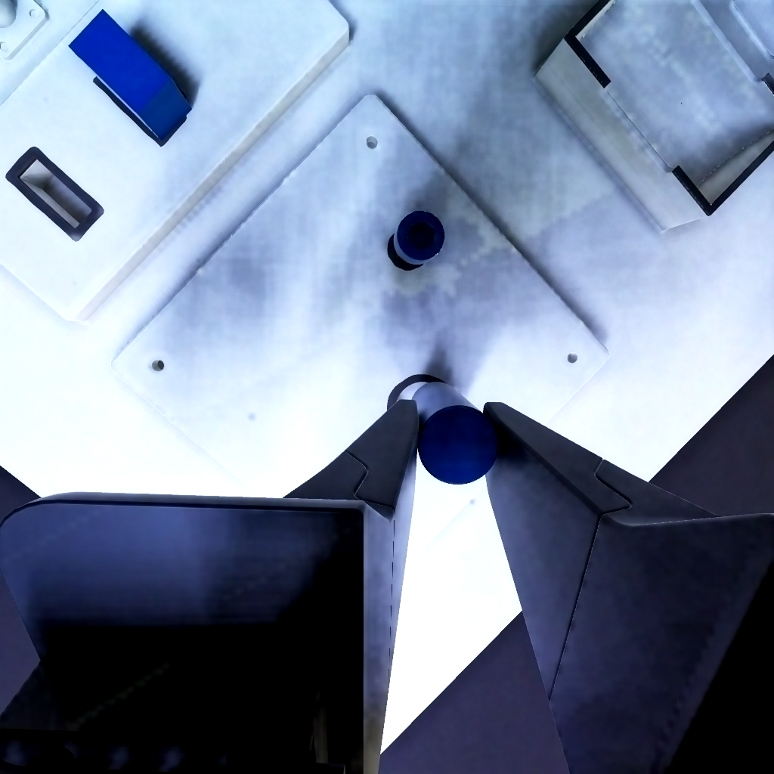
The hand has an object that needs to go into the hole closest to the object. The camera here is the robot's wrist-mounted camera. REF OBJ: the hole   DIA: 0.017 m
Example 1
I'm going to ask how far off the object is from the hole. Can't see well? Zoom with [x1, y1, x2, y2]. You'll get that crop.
[390, 320, 580, 510]
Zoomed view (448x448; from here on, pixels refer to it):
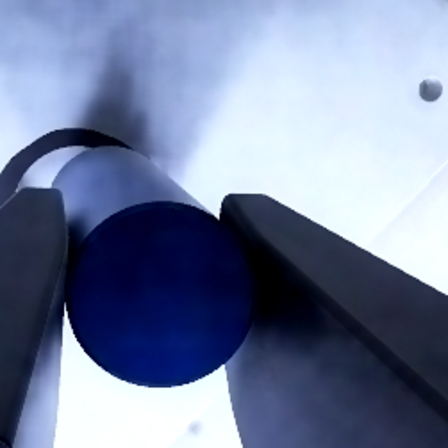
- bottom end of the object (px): (108, 207)
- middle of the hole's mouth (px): (76, 209)
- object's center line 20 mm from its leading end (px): (123, 234)
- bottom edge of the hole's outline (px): (75, 272)
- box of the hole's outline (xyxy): [12, 146, 138, 271]
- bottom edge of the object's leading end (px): (108, 268)
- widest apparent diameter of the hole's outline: 128 px
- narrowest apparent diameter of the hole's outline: 123 px
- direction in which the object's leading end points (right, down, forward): [0.02, -0.10, 0.99]
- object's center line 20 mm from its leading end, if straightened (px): (146, 236)
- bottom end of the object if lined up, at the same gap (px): (83, 216)

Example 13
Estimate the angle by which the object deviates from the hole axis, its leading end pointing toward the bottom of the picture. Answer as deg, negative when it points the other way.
0.9

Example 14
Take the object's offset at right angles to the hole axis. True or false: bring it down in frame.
True

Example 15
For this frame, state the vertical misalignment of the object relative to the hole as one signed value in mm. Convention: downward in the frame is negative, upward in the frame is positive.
+1.1 mm
